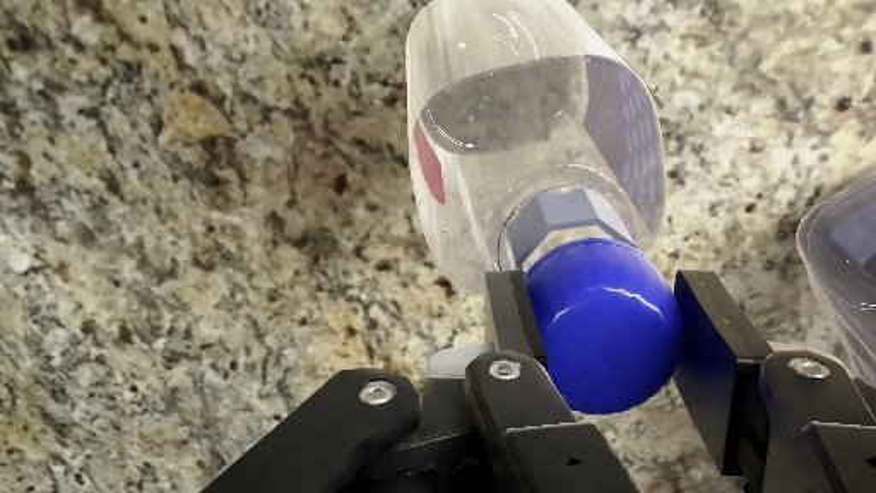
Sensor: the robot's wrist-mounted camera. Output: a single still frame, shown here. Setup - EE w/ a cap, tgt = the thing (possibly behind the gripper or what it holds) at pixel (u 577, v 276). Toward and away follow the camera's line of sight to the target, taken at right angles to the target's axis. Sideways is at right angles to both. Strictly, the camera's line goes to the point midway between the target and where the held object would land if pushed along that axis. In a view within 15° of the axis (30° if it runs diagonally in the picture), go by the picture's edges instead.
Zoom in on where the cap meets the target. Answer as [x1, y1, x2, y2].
[430, 160, 700, 430]
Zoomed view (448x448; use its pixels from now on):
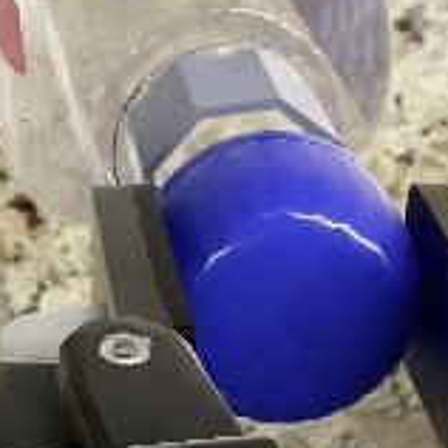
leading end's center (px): (261, 241)
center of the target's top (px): (244, 194)
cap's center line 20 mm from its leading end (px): (294, 324)
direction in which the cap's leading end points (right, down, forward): [-0.02, -0.40, 0.92]
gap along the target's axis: 3.3 mm
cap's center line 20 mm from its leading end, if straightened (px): (296, 330)
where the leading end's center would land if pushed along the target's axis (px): (256, 228)
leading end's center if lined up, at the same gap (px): (249, 206)
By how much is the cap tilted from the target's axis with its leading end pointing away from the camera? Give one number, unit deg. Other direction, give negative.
2
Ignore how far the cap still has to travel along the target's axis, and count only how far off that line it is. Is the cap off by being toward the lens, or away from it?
Away from the lens, 5.2 mm.
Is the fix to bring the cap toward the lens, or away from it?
Toward the lens, 5.2 mm.
